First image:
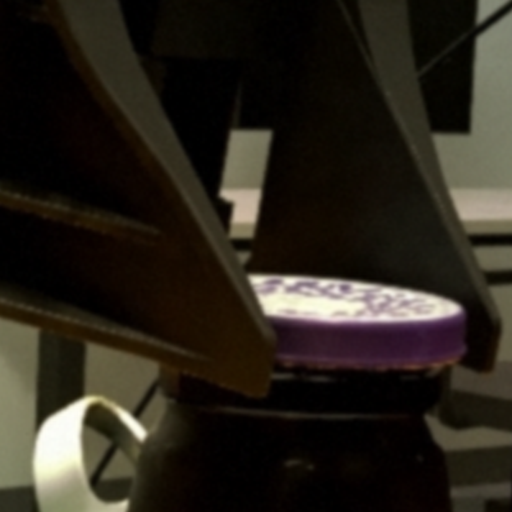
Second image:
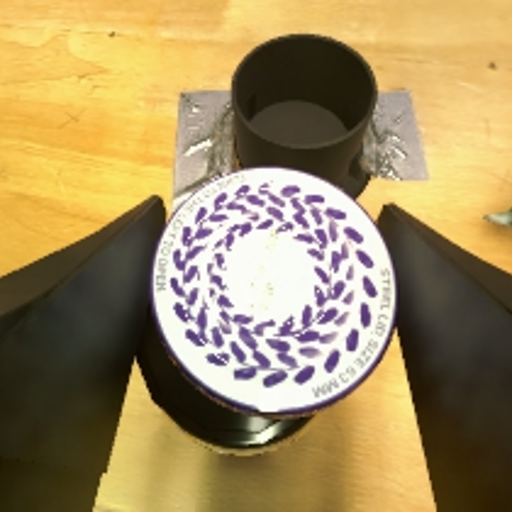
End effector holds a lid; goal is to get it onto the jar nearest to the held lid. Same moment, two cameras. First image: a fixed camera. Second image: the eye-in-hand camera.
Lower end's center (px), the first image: [305, 341]
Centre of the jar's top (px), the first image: [300, 360]
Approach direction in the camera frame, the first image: [-0.04, 0.99, 0.11]
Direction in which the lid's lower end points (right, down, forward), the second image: [0.10, 0.50, 0.86]
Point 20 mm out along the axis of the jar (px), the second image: [229, 307]

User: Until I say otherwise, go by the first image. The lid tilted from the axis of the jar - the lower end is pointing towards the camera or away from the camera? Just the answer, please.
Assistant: Away

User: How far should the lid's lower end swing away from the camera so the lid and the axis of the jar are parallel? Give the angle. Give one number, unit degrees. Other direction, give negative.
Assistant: -2

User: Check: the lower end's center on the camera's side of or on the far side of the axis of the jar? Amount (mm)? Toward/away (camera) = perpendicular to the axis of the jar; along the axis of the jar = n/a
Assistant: 14 mm to the camera's side

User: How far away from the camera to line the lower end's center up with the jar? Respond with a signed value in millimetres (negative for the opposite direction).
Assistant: 14
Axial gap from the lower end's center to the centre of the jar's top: 6 mm
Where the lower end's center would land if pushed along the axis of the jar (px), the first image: [303, 369]
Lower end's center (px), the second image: [269, 281]
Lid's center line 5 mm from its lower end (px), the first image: [306, 317]
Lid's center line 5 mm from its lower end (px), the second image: [269, 276]
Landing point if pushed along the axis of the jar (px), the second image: [268, 285]
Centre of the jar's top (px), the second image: [233, 319]
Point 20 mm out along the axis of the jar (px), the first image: [305, 267]

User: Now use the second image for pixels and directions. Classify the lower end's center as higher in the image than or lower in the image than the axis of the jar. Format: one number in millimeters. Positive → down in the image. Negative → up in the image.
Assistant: -9

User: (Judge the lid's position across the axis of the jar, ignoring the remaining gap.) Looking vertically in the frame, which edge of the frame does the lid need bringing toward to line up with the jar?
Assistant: The bottom edge
